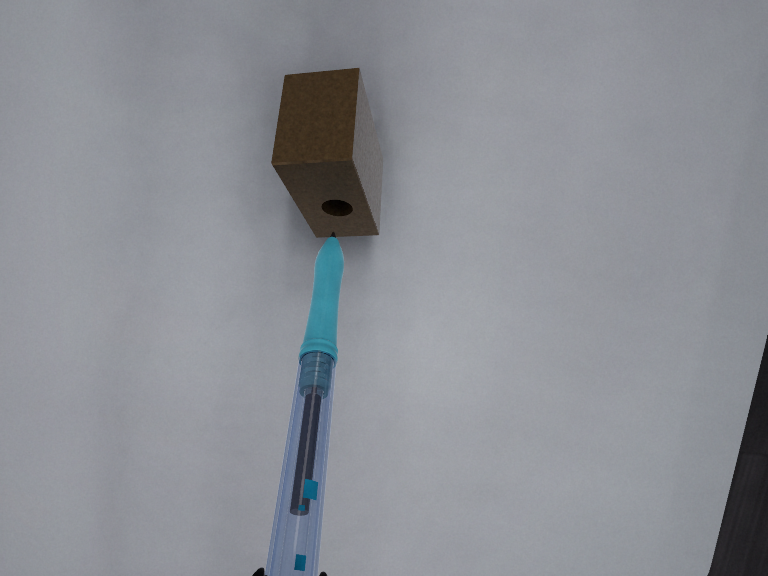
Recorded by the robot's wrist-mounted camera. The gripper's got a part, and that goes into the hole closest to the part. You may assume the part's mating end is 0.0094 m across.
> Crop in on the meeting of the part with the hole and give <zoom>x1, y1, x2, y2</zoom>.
<zoom>270, 170, 430, 330</zoom>
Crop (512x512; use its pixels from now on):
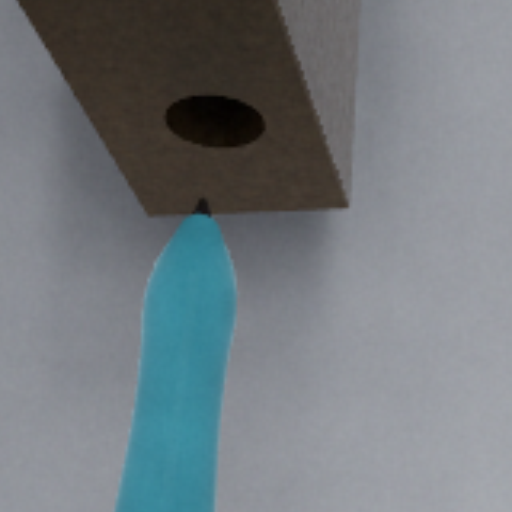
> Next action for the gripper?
Tilt the part's back end 23° away from the camera, pivoting on its leading end. Move the part 2.1 mm away from the camera. Then slide it straight in.
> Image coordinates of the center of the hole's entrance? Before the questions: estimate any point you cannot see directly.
[214, 122]
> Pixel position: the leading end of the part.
[203, 198]
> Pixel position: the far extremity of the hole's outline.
[212, 147]
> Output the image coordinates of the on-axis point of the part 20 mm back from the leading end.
[188, 325]
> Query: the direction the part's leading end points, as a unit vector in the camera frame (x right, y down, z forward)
[0.01, -0.71, 0.70]
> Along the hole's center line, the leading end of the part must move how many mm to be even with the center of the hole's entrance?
10.8 mm
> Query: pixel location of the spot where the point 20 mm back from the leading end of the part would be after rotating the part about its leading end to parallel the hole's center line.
[188, 369]
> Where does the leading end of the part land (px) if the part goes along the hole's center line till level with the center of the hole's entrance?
[211, 112]
